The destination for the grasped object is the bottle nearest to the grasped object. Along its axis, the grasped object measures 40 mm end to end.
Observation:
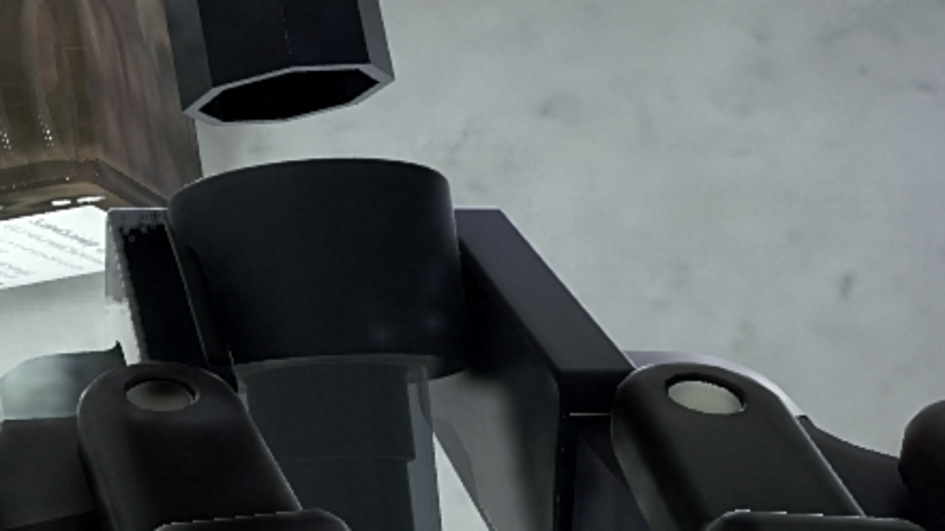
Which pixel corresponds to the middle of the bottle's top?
(286, 96)
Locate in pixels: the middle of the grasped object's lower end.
(305, 192)
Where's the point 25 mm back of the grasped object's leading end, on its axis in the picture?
(334, 464)
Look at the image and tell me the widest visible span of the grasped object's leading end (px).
283 px
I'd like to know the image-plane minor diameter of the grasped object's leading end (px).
65 px
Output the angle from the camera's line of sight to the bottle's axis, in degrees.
75°
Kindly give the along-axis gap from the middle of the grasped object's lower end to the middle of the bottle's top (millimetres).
11 mm
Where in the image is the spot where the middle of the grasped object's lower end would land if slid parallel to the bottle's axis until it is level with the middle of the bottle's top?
(284, 84)
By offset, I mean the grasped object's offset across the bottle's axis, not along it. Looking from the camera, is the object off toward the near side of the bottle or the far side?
Near side
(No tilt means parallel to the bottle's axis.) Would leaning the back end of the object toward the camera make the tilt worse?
Yes
